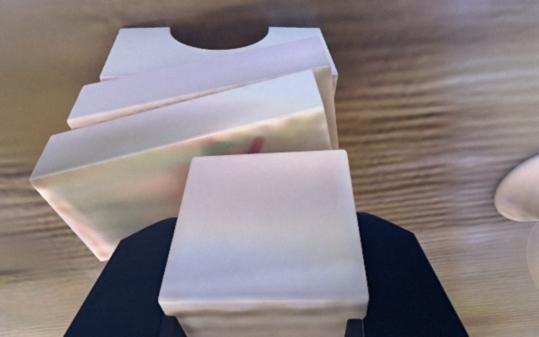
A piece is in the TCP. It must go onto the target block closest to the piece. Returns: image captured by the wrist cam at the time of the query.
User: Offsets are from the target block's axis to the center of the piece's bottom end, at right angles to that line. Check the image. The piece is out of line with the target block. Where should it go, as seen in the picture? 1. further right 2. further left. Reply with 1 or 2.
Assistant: 2
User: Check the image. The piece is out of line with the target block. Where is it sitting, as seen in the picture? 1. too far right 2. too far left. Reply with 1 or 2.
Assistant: 1
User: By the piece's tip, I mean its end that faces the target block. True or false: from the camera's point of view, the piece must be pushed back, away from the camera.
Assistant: True
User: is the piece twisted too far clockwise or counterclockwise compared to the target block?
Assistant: clockwise
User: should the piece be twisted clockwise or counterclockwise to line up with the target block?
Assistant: counterclockwise
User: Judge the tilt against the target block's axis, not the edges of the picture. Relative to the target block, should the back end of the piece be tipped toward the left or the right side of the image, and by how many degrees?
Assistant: Toward the right side, 6 degrees
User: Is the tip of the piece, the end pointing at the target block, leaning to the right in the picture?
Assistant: Yes
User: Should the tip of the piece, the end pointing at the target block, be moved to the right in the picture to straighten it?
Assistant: No
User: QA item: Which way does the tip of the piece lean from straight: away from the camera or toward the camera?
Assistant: The tip leans 3° toward the camera.
